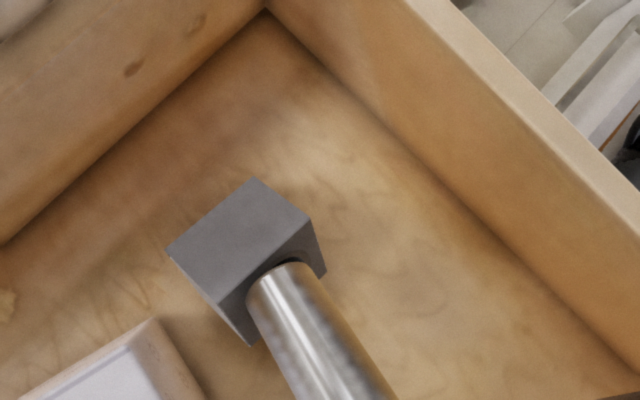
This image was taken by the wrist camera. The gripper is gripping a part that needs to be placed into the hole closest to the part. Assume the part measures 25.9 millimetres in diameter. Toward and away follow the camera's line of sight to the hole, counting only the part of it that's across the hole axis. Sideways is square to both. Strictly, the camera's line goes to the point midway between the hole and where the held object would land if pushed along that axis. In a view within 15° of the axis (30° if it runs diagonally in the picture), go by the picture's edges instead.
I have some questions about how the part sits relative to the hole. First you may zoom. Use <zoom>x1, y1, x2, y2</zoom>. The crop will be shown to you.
<zoom>90, 80, 410, 400</zoom>
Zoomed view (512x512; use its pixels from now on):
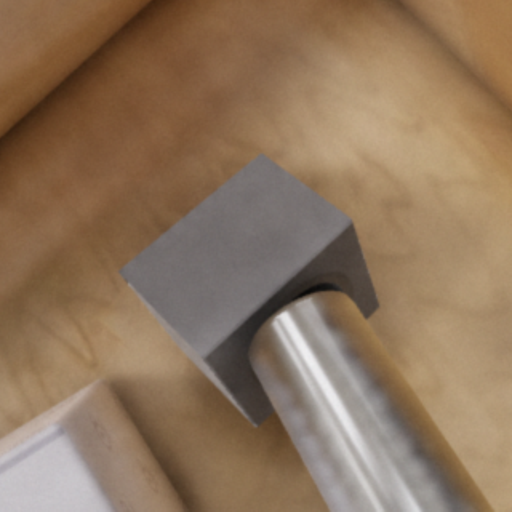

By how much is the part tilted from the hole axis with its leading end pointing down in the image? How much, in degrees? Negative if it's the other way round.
-15

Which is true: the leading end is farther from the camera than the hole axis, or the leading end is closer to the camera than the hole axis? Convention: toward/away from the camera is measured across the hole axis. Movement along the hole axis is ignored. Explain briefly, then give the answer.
Leading end at (299, 327), hole at (303, 329)
Gap along the axis ≈ 6.1 mm
Pushed straight in, it lands at (281, 311)
Its miss has a component of 29.0 px closer to the camera
Scale that way ≈ 2.19 px/mm
Offset = 29.0 / 2.19 = 13.2 mm
Answer: closer
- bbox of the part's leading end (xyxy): [246, 287, 349, 364]
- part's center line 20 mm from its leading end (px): (344, 401)
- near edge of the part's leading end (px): (276, 307)
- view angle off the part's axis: 63 deg
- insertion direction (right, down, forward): [-0.70, -0.48, 0.53]
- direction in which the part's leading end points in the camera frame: [-0.51, -0.67, 0.54]
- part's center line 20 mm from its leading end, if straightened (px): (362, 382)
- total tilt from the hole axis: 15 deg
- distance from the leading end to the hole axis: 13.2 mm
